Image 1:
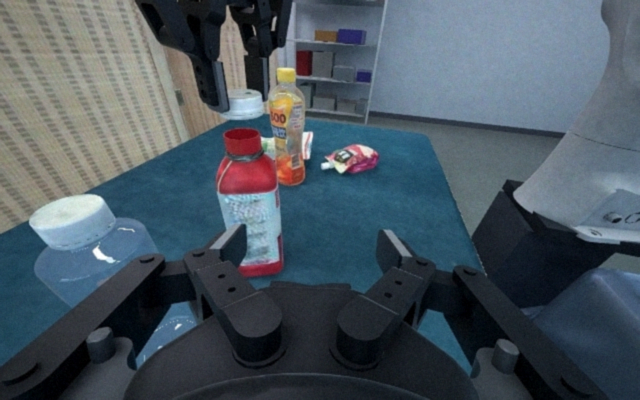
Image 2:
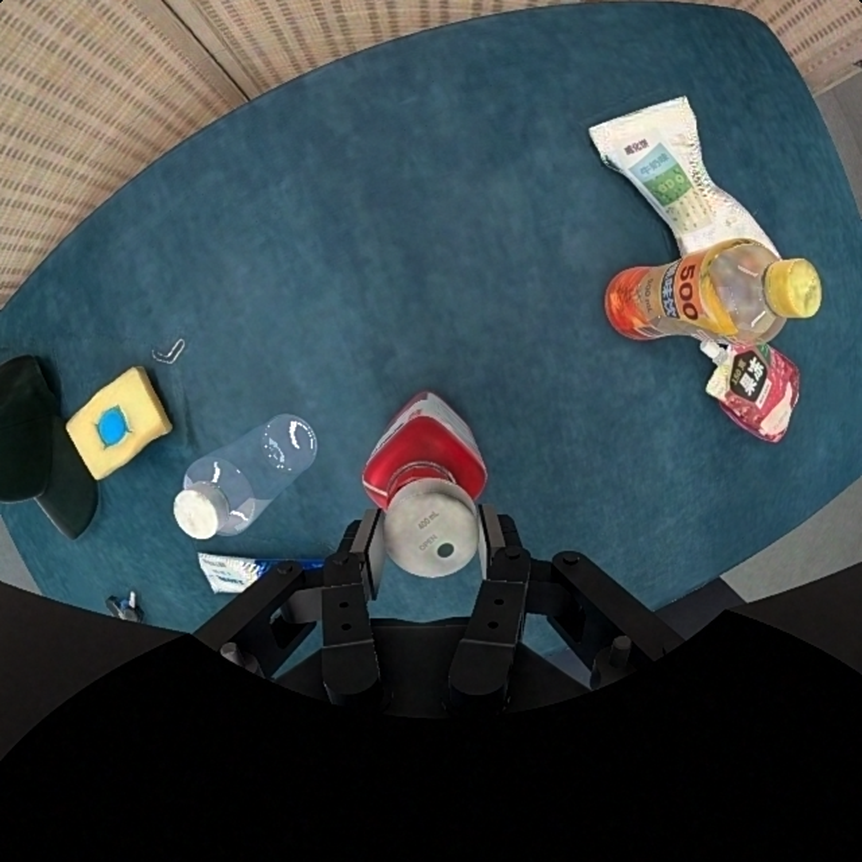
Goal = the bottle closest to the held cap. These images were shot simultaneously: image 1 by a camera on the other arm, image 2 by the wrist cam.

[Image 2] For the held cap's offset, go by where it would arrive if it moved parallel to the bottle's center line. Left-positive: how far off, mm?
-5.1 mm
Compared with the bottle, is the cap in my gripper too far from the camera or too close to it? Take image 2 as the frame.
It's too close to the camera.
